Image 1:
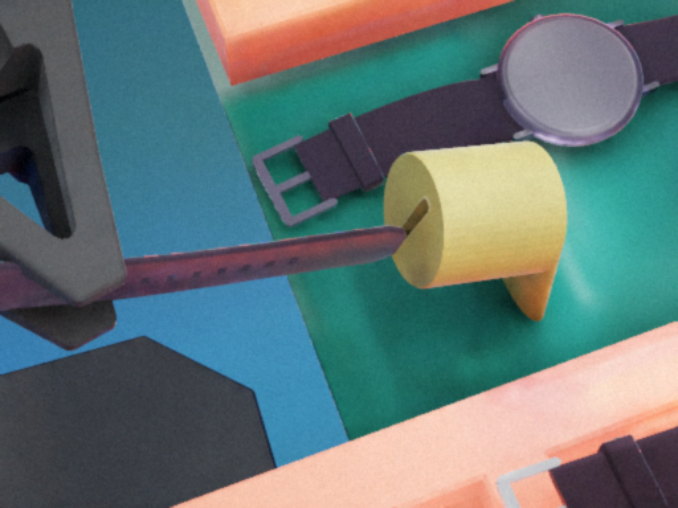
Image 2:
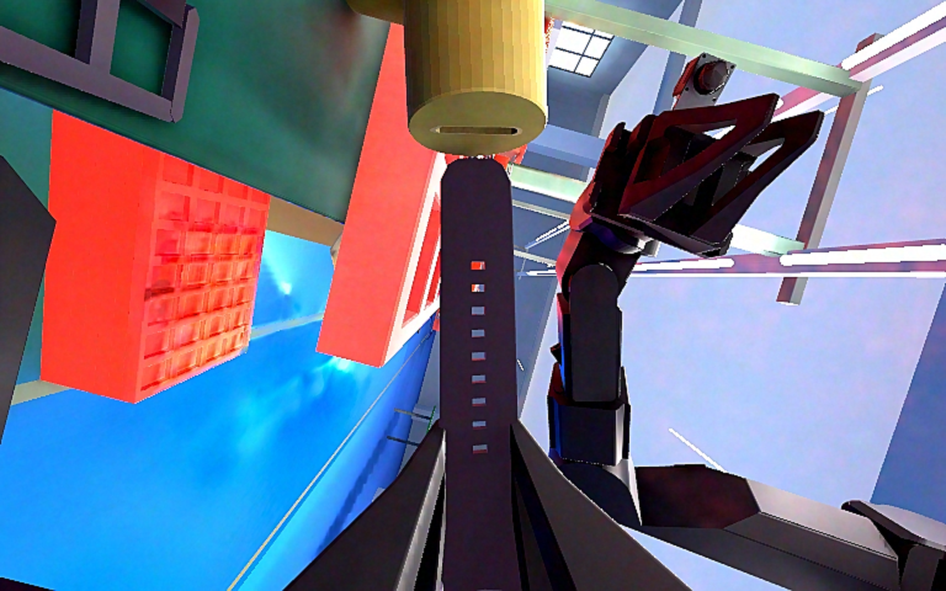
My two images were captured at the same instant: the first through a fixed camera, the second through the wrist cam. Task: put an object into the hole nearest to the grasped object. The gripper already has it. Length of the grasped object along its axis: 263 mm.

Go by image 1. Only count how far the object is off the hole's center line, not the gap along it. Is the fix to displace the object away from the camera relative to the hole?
Yes
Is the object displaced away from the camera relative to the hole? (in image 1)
No
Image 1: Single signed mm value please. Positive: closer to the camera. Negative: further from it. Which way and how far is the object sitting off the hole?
2.2
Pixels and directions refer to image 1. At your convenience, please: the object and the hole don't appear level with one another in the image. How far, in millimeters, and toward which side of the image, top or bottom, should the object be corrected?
Toward the top, 5.2 mm
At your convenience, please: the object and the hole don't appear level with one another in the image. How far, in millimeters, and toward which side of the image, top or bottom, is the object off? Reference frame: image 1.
Toward the bottom, 5.2 mm
